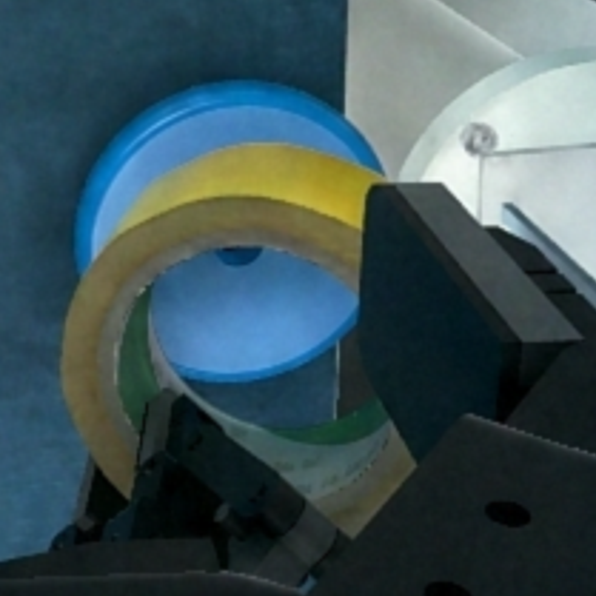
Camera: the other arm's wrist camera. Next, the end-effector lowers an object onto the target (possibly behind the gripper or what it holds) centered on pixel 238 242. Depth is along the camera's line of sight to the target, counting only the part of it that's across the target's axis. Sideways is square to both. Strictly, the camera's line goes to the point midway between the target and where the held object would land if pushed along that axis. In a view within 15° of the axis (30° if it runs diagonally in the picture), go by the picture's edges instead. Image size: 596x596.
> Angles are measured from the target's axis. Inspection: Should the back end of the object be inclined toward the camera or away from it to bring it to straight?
The back end should be inclined 13° away from the camera.
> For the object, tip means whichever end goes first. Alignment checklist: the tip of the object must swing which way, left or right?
left
